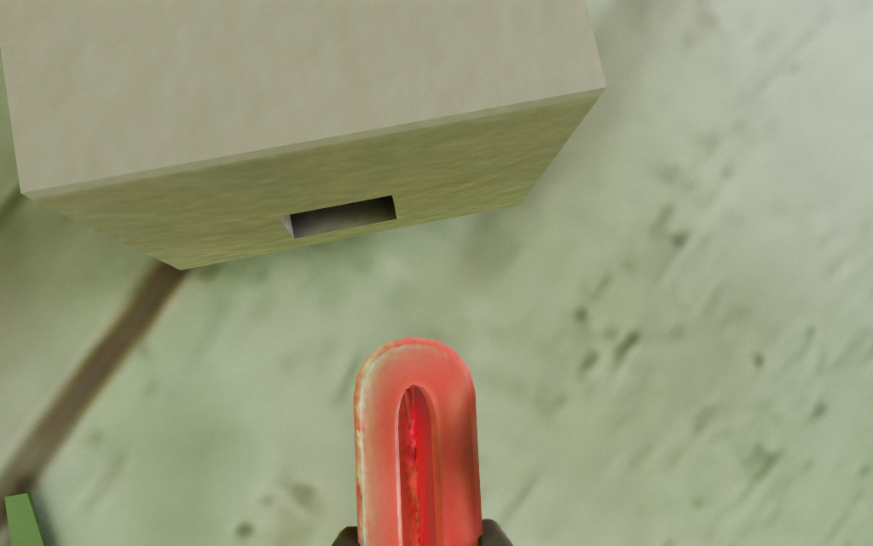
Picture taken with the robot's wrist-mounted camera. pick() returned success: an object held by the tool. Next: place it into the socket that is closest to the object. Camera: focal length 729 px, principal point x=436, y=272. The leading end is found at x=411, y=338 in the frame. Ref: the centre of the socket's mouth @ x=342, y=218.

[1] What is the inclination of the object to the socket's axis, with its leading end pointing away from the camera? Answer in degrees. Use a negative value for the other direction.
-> -1
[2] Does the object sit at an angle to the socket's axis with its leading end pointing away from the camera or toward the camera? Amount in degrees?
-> 1° toward
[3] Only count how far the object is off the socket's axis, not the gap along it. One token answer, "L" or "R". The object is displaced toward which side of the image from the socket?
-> R
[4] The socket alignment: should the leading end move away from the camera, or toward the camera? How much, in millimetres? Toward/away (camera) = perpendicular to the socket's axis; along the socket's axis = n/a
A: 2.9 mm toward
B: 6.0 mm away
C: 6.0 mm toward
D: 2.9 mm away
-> B
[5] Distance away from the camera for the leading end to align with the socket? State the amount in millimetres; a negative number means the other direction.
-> 6.0
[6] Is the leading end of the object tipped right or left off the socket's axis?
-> right
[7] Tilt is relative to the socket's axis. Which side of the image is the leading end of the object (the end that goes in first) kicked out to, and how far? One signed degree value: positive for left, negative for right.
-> -9°
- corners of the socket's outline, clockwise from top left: x=277, y=216, x=397, y=194, x=396, y=218, x=294, y=238
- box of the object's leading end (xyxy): [377, 335, 447, 341]
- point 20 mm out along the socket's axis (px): x=365, y=339
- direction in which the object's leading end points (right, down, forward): [-0.05, -0.99, 0.12]
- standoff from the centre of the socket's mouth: 21.5 mm
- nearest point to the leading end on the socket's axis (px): x=367, y=349
